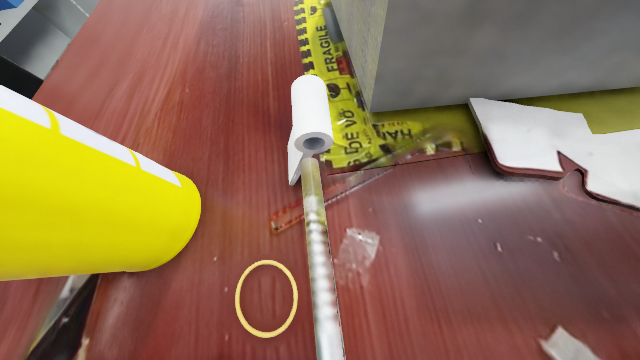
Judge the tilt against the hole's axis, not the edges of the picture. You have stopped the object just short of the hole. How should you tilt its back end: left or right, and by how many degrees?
Left, 2°

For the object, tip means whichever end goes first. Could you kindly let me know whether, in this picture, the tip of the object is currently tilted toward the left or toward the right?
The tip is tilted toward the left.

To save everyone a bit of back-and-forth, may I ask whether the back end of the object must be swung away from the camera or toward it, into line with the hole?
Away

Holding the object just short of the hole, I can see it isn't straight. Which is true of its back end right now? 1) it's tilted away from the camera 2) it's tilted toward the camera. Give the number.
2

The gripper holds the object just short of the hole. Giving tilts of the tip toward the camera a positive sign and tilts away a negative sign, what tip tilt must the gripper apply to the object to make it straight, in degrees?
+6°

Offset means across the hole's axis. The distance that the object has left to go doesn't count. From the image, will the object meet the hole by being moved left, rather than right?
No
